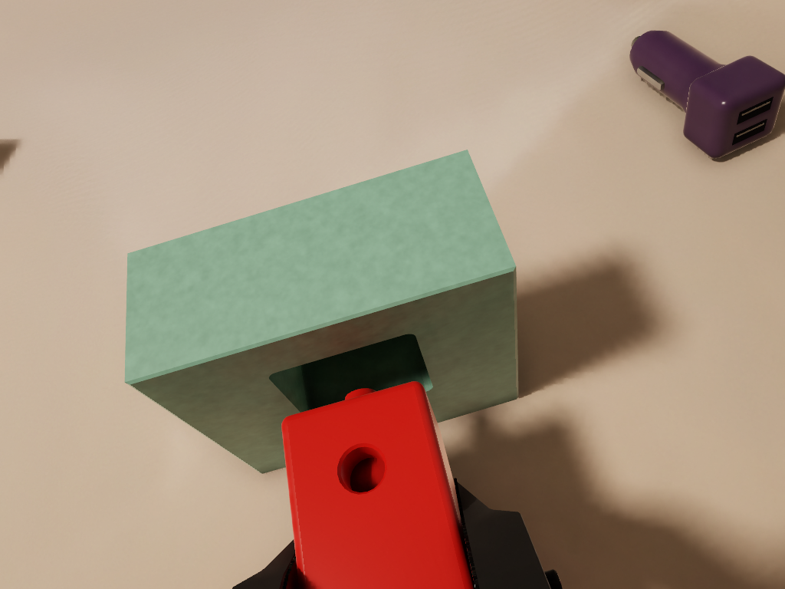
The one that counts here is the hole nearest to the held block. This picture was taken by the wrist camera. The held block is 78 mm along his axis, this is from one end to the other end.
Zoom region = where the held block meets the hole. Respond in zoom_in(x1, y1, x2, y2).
zoom_in(230, 229, 590, 589)
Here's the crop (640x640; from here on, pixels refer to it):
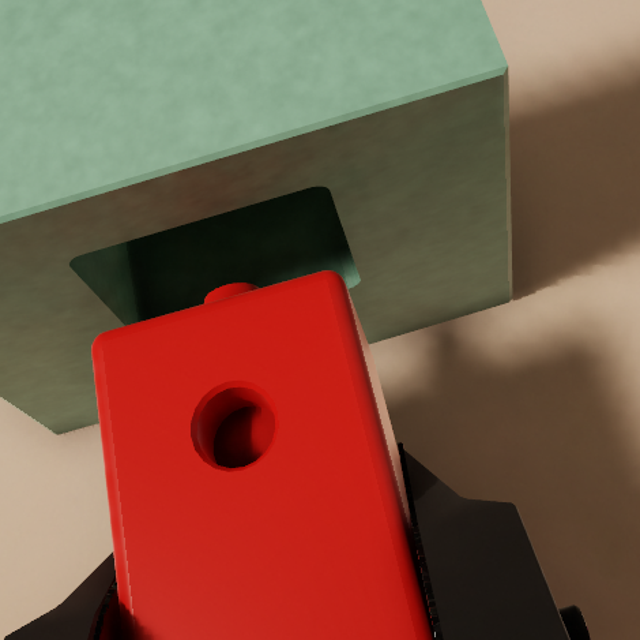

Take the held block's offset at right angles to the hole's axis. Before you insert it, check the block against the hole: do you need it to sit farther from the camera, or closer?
Closer

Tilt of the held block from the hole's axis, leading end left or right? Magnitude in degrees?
1 degree right

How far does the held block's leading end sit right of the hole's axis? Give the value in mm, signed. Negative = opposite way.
+0.1
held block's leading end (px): x=231, y=290
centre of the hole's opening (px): x=227, y=273
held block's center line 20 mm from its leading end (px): x=256, y=419
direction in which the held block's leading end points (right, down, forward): [-0.20, -0.81, 0.55]
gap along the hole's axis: 1.7 mm
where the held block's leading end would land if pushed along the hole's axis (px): x=229, y=280
